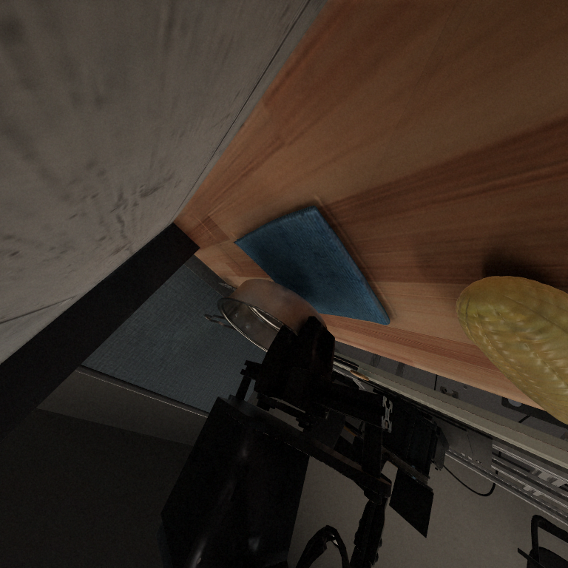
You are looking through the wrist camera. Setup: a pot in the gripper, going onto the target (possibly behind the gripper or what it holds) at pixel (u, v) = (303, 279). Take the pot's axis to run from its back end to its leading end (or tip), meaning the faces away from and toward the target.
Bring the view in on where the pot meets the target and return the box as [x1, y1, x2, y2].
[180, 140, 480, 440]
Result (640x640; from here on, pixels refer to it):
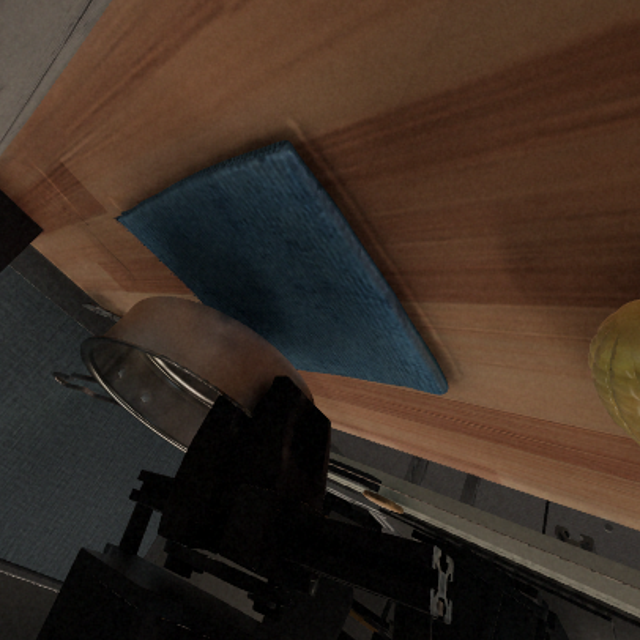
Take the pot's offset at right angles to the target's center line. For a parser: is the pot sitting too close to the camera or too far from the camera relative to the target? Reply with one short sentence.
It is too far from the camera.
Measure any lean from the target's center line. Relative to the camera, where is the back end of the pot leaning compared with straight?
Toward the camera
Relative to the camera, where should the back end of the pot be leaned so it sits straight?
Away from the camera
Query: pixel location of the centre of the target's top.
x=263, y=297
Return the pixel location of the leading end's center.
x=219, y=366
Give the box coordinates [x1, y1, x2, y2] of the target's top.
[114, 128, 451, 396]
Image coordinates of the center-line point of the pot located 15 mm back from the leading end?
x=201, y=394
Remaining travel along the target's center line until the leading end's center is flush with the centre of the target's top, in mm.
28.5 mm
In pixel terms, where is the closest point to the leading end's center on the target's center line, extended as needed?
x=227, y=353
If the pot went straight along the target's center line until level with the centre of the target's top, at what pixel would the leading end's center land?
x=251, y=316
